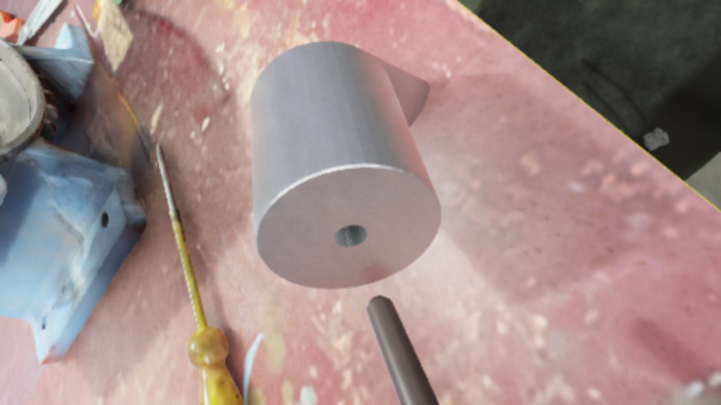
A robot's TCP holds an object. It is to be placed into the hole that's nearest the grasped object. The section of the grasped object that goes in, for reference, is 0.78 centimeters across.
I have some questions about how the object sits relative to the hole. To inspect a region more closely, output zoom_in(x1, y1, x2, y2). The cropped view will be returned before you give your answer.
zoom_in(220, 125, 500, 405)
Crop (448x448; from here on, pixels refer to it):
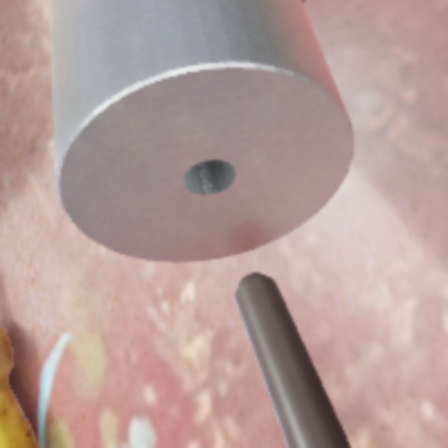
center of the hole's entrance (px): (209, 177)
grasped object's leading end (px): (251, 280)
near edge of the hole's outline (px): (205, 161)
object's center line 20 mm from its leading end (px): (299, 399)
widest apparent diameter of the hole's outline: 53 px
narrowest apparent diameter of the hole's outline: 33 px
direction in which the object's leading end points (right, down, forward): [-0.30, -0.65, 0.69]
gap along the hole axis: 17.8 mm
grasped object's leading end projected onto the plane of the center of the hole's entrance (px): (230, 190)
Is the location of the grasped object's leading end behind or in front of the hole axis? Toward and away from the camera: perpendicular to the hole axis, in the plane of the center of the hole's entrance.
behind
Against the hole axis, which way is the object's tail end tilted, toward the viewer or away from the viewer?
toward
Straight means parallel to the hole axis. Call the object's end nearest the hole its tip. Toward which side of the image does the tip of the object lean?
Left
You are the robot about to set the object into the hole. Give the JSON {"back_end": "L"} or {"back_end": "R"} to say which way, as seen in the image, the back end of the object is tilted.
{"back_end": "R"}
